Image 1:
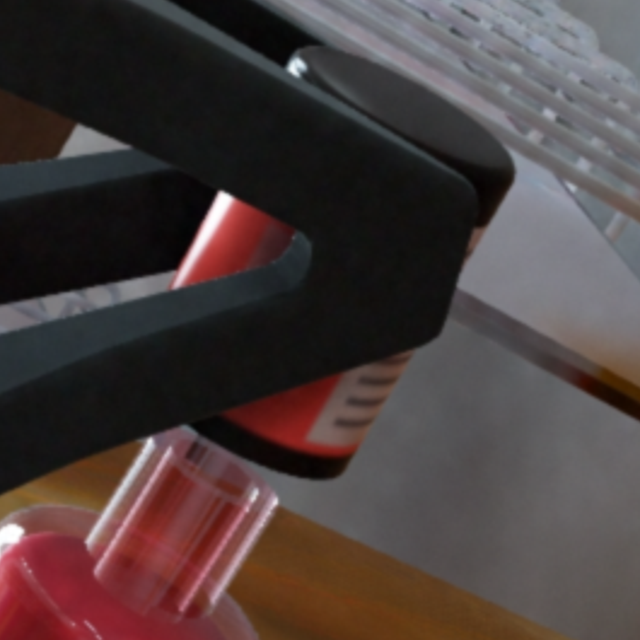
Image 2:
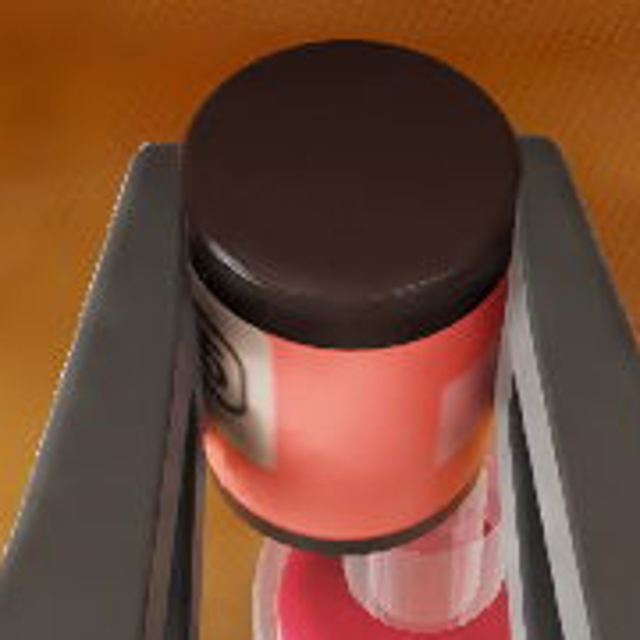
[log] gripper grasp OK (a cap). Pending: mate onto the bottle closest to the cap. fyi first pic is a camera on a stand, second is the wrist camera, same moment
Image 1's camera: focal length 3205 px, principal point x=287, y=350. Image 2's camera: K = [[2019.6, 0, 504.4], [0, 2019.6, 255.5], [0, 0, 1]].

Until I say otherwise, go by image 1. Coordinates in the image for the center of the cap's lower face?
x=239, y=410
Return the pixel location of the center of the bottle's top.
x=215, y=468
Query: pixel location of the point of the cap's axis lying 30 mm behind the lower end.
x=399, y=124
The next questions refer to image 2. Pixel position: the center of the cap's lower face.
x=345, y=429
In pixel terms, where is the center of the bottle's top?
x=428, y=480
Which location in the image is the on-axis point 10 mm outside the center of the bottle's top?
x=431, y=402
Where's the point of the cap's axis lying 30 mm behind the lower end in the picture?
x=351, y=176
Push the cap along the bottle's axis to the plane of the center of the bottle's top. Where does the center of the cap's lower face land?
x=345, y=458
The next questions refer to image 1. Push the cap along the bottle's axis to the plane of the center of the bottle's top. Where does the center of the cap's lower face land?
x=218, y=444
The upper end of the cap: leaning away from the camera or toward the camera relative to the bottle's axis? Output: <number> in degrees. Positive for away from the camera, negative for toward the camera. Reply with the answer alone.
-3
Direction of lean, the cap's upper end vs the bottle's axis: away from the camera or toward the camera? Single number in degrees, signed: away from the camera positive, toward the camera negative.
-3
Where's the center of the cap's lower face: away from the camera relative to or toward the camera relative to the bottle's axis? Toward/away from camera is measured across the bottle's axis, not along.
Away
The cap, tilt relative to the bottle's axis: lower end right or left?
Right
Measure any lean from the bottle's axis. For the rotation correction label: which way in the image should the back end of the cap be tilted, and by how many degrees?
Right, 3°
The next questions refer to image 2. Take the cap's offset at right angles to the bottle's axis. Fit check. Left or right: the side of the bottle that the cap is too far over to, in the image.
Left
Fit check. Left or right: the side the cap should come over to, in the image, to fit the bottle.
Right
